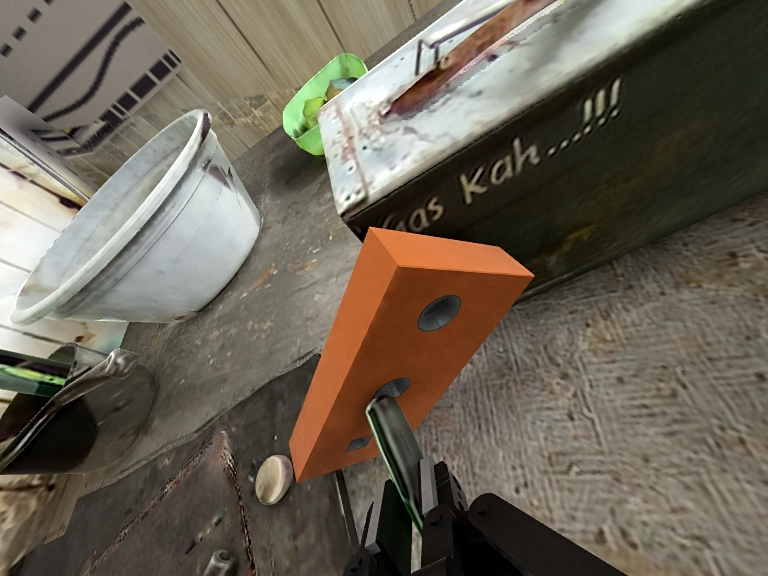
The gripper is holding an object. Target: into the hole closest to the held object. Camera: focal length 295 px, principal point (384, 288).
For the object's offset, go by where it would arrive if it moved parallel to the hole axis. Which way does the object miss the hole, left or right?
left
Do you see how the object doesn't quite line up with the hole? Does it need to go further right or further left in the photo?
It needs to go further right.
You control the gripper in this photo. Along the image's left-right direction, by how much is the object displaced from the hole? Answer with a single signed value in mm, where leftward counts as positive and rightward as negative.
+10.0 mm
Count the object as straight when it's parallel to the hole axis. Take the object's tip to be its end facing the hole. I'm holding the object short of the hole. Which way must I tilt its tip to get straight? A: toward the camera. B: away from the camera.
B
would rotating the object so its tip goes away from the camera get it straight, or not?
yes
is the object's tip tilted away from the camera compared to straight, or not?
no
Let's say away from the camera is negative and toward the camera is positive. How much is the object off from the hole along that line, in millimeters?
+5.5 mm
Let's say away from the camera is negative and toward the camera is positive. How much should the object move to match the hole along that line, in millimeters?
-5.5 mm
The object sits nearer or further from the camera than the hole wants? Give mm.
Nearer, 5.5 mm.
